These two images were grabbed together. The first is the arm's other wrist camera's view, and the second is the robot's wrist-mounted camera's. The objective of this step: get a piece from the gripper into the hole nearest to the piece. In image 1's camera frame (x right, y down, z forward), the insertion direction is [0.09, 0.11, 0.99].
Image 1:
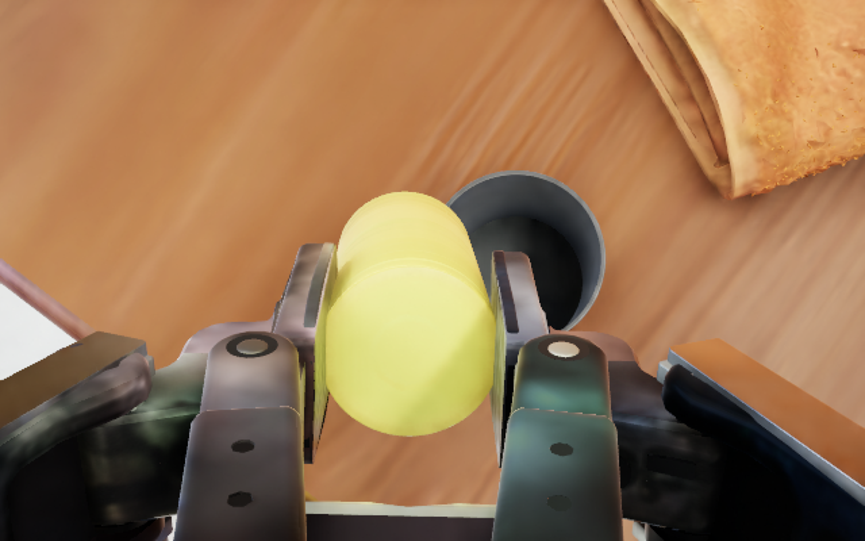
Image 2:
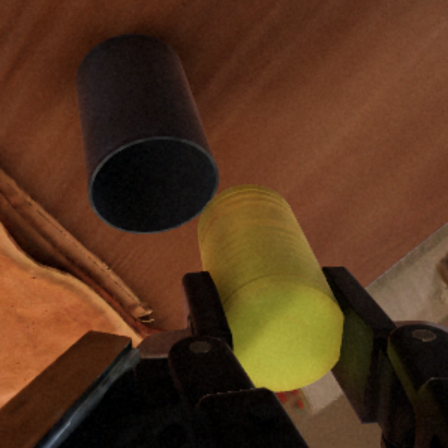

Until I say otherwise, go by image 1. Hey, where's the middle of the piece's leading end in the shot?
(404, 257)
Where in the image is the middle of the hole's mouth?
(515, 257)
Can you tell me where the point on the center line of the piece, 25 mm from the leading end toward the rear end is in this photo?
(406, 290)
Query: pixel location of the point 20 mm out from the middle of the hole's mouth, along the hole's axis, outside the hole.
(515, 247)
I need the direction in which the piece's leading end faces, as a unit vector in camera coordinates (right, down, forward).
[-0.04, -0.28, 0.96]
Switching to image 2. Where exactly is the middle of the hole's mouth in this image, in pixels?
(154, 188)
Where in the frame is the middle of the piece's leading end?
(245, 229)
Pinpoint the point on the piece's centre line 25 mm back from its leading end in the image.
(258, 268)
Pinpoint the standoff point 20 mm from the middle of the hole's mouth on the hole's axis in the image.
(164, 232)
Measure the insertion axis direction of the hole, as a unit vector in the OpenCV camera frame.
[-0.15, -0.73, 0.67]
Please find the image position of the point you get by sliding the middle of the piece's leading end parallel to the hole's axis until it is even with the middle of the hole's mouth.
(226, 173)
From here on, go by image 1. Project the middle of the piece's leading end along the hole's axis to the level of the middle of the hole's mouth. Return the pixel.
(416, 270)
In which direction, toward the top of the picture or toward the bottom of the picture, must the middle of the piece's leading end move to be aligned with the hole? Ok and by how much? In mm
3 mm up
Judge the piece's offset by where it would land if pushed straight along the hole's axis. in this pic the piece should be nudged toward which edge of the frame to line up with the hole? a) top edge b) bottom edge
a
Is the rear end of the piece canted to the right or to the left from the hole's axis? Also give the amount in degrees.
7° right
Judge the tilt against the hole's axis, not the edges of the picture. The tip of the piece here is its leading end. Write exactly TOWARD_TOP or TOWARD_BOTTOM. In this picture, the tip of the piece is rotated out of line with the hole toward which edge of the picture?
TOWARD_TOP
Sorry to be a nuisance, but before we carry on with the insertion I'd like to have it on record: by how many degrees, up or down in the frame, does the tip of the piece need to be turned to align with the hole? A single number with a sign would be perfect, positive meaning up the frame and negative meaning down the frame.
-22°
